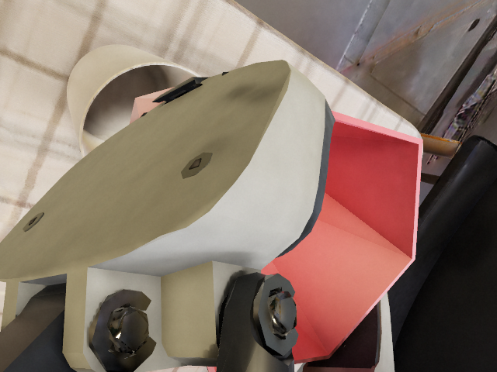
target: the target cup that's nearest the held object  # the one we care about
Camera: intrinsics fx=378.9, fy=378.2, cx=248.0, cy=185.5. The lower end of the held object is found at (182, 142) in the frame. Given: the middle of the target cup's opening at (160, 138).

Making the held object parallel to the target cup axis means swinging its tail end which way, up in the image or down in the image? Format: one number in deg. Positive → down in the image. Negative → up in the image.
3

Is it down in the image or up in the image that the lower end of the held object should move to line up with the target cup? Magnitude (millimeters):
Down, 6 mm

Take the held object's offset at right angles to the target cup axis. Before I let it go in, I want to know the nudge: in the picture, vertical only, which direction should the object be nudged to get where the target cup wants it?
Down

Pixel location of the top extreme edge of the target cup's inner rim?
(151, 64)

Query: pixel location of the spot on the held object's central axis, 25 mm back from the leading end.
(204, 160)

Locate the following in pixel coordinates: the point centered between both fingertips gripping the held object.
(295, 171)

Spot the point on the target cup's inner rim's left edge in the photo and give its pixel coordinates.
(83, 152)

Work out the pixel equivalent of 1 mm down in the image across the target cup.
1.9

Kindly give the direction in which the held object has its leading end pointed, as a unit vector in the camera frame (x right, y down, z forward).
[-0.46, -0.36, 0.81]

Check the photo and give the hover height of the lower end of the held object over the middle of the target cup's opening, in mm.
26 mm

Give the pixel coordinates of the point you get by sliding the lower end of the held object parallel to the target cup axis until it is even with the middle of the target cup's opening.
(165, 125)
